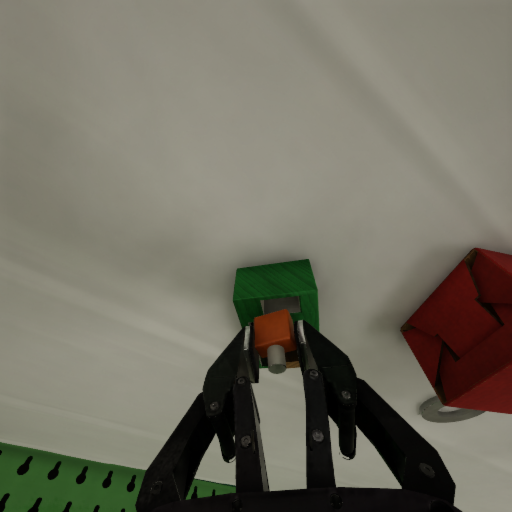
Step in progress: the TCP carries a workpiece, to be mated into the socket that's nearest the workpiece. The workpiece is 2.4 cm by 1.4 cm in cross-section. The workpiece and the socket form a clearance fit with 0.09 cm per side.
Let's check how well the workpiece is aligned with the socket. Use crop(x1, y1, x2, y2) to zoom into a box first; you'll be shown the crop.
crop(210, 280, 320, 390)
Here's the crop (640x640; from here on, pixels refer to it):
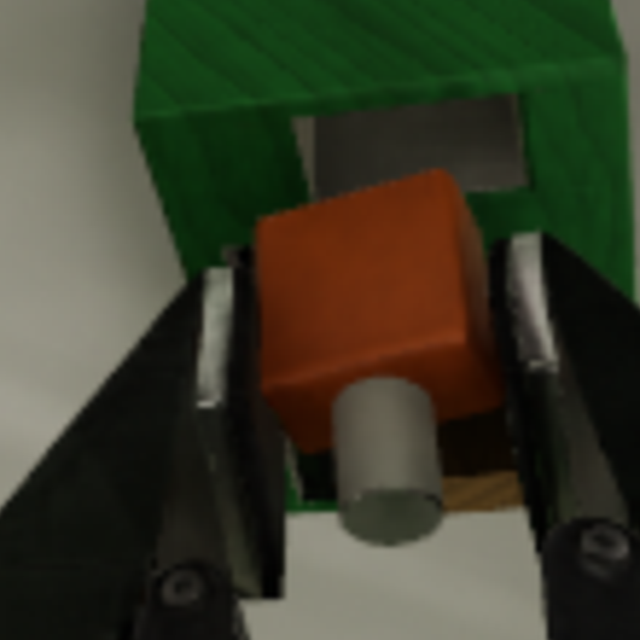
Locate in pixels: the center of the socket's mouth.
(412,158)
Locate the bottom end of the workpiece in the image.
(366,220)
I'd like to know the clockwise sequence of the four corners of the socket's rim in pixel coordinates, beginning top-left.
(288,122), (520,95), (531,192), (312,216)
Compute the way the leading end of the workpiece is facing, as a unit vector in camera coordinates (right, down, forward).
[-0.01, -0.56, 0.83]
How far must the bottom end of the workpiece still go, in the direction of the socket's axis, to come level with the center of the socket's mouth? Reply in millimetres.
5.7 mm
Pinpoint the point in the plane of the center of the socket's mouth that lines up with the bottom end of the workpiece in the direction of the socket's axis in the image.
(364,182)
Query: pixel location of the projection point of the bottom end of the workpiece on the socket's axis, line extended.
(416,196)
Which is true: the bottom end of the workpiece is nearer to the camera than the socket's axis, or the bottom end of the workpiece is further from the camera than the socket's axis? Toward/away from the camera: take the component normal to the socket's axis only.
Further
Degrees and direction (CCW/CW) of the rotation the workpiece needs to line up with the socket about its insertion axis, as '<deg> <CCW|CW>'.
12 CW
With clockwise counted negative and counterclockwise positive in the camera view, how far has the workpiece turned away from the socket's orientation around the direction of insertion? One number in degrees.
+12°
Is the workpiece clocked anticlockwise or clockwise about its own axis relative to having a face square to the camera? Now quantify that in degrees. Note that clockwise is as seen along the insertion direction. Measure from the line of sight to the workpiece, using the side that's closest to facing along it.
17° anticlockwise
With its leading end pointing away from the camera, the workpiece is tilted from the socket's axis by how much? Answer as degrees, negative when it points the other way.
1
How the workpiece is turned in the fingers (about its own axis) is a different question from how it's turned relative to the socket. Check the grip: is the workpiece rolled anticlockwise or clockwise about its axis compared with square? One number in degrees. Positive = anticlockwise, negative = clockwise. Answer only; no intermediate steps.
13
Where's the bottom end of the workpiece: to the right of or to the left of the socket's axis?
Left
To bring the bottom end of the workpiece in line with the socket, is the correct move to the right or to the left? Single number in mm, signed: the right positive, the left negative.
5.9
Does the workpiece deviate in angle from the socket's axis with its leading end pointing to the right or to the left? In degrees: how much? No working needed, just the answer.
1° left
